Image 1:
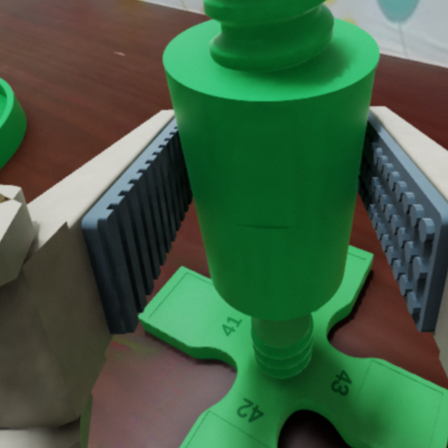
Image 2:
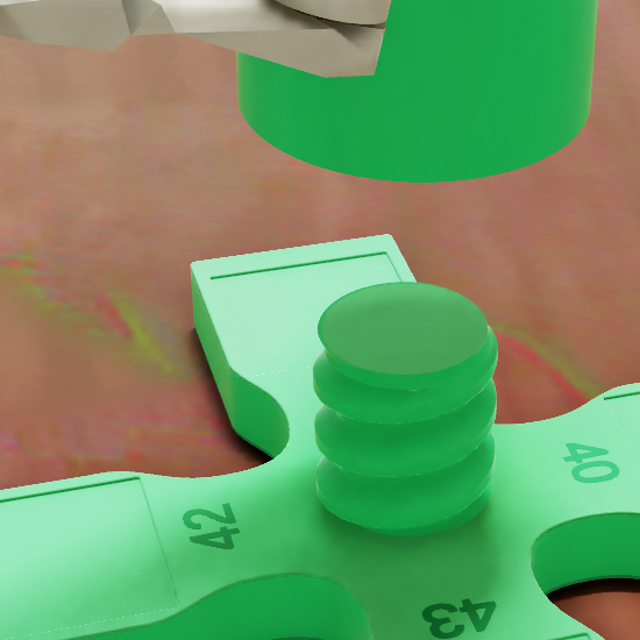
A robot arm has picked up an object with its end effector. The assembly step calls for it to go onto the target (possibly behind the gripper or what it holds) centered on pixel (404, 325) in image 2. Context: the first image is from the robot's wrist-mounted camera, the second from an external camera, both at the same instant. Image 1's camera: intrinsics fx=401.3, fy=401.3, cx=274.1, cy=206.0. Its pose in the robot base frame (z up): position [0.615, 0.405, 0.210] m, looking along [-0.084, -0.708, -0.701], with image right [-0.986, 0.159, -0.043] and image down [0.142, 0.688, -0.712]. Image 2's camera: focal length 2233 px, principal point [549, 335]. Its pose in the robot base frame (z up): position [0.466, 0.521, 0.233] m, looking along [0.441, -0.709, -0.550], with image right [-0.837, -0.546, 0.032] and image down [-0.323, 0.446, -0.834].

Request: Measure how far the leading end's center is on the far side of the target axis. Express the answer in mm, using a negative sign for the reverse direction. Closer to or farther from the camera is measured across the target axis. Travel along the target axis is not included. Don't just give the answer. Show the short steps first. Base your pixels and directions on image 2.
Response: Image 2: leading end at [414, 94], target at [404, 325]
Image 1: leading end at [277, 260], target at [280, 318]
Let g be the gap along the axis, d the offset away from image 2's camera, and s the offset to the right in image 2
s ≈ 1.4 mm
In image 2 it looks 27.6 mm out along the axis: 0.84 g + 0.55 d = 27.6
In image 1 it looks 0.2 mm across the axis (right is positive): -0.68 d + 0.74 s = 0.2
Solving: g = 32.1 mm, d = 1.2 mm
Answer: +1.2
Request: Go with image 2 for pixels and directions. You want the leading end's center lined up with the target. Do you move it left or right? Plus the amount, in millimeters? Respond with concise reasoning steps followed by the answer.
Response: Leading end at [414, 94], target at [404, 325]
Gap along the axis ≈ 32.2 mm
Pushed straight on, it lands at [415, 320]
Its miss has a component of 11.1 px right
Scale that way ≈ 7.88 px/mm
Offset = 11.1 / 7.88 = 1.4 mm
Answer: left, 1.4 mm
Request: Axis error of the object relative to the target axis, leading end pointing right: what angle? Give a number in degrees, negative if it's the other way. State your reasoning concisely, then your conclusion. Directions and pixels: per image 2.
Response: Leading end at [414, 94]
10 mm back along its center line: [416, 18]
If it were straight, that would be at [414, 17]
The difference has a component of 1.8 px right
At about 8.57 px/mm, that's 1.8 / 8.57 = 0.2 mm
Its top leans asin(0.2 / 10) = 1° that way, so its leading end points left
Answer: -1
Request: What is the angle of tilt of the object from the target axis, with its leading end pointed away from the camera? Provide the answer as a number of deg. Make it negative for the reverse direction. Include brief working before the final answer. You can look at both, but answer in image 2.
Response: Leading end at [414, 94]
10 mm back along its center line: [416, 18]
If it were straight, that would be at [414, 17]
The difference has a component of 0.3 px towards the camera
At about 3.7 px/mm, that's 0.3 / 3.7 = 0.1 mm
Its top leans asin(0.1 / 10) = 1° that way, so its leading end points away from the camera
Answer: +1
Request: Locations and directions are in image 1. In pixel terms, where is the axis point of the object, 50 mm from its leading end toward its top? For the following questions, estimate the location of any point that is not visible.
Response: [273, 122]
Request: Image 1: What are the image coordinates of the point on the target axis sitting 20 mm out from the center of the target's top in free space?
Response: [278, 287]
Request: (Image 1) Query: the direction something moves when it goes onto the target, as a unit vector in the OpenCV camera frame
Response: [0.04, 0.71, 0.70]
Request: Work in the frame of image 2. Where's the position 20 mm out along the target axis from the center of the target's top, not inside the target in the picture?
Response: [403, 188]
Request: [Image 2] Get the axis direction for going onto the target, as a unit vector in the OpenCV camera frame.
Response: [-0.03, 0.83, 0.55]
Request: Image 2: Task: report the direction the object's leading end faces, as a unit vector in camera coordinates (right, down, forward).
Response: [-0.05, 0.83, 0.55]
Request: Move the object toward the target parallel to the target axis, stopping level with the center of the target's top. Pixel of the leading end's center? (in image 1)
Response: [280, 314]
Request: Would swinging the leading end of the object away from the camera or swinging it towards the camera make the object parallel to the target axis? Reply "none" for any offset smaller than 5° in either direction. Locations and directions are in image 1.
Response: none
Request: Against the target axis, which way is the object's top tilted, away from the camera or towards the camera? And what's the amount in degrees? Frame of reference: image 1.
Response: away, 1°
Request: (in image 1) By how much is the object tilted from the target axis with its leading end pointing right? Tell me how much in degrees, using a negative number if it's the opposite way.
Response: -1
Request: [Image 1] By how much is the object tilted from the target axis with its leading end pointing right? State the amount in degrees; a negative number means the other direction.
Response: -1
